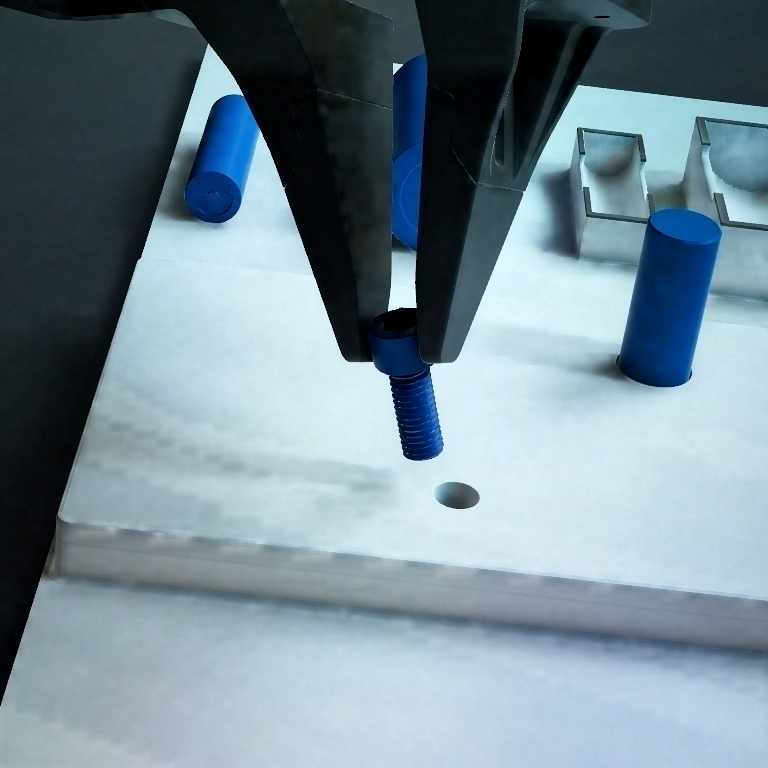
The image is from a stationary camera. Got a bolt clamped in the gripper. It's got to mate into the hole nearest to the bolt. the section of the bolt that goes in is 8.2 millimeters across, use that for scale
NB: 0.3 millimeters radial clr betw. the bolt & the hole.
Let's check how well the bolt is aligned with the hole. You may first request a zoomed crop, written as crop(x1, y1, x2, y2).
crop(270, 330, 530, 590)
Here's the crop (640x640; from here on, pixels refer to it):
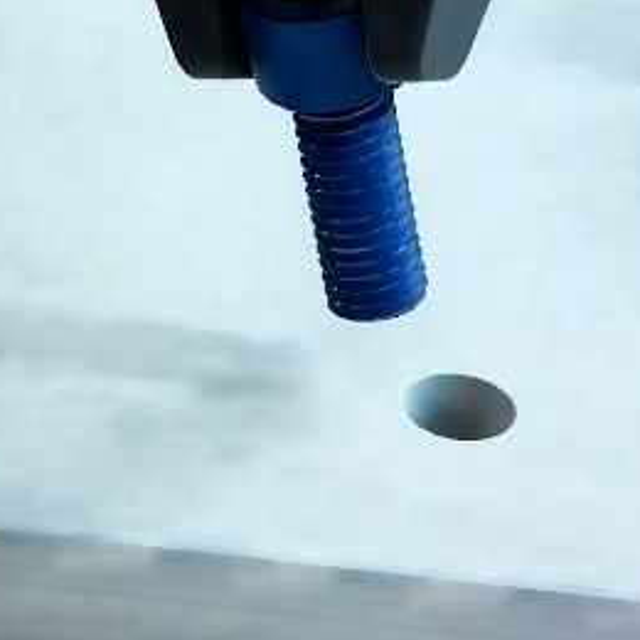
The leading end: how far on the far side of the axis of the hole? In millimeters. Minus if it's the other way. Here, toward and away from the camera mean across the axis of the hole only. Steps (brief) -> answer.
Leading end at (378, 299), hole at (458, 405)
Gap along the axis ≈ 7.8 mm
Pushed straight in, it lands at (367, 379)
Its miss has a component of 12.1 px to the far side
Scale that way ≈ 7.1 px/mm
Offset = 12.1 / 7.1 = 1.7 mm
So: +1.7
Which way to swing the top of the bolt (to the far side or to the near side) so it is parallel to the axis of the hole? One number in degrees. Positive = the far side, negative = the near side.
-1
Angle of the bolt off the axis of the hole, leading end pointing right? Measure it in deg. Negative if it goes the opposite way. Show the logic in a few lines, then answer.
Leading end at (378, 299)
20 mm back along its center line: (339, 79)
If it were straight, that would be at (409, 84)
The difference has a component of 70.7 px left
At about 12.96 px/mm, that's 70.7 / 12.96 = 5.5 mm
Its top leans asin(5.5 / 20) = 16° that way, so its leading end points right
So: +16
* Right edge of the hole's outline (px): (514, 414)
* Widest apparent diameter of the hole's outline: 113 px
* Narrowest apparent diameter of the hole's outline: 64 px
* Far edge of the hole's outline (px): (462, 374)
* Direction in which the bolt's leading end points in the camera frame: [0.16, 0.86, 0.48]
